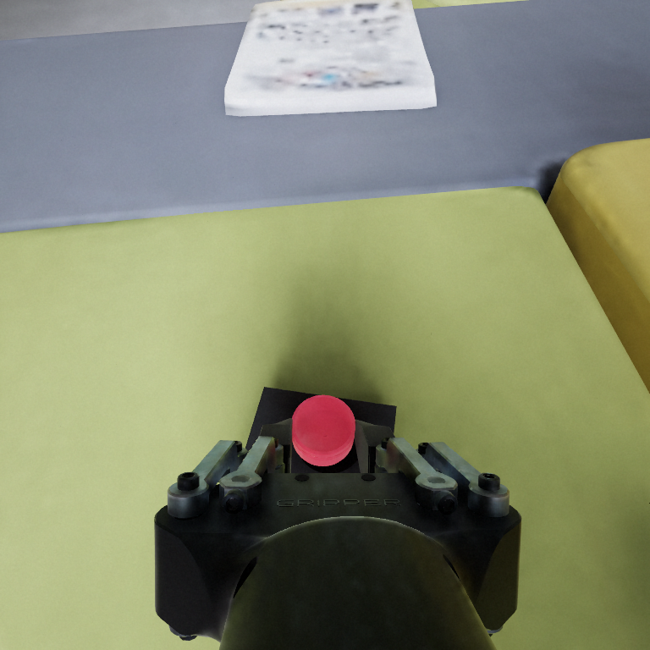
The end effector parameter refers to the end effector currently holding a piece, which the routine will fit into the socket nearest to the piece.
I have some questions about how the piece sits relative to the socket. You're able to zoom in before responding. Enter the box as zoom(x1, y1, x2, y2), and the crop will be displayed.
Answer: zoom(250, 350, 400, 500)
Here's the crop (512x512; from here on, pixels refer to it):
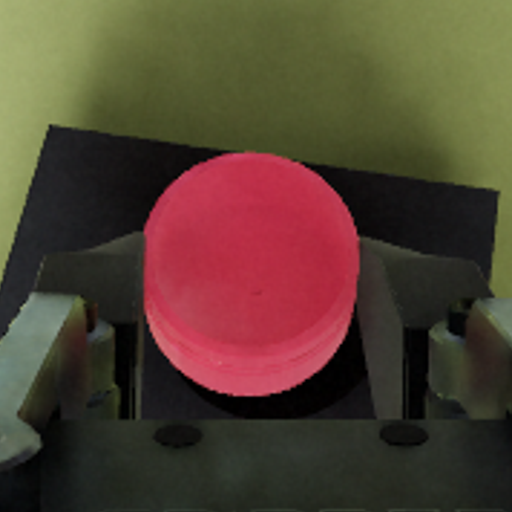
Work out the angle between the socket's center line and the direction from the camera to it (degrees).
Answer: 23.1
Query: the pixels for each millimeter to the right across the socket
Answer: 6.4
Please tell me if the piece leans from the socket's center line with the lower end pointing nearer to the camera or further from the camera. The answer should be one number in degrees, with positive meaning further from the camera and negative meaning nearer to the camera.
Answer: 1.2
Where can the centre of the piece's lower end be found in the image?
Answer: (248,299)
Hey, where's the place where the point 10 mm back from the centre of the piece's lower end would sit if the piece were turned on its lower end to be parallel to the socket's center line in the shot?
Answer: (245,271)
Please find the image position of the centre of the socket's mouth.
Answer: (273,307)
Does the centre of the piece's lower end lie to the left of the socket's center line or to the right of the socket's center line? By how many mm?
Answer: 3.6 mm left
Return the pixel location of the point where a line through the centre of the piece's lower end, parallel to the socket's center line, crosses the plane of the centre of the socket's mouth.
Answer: (249,304)
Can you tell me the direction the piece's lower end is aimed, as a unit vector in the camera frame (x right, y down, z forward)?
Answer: [-0.02, 0.60, 0.80]
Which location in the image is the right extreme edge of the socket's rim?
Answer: (385,294)
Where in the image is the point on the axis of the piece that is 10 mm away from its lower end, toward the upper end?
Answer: (249,272)
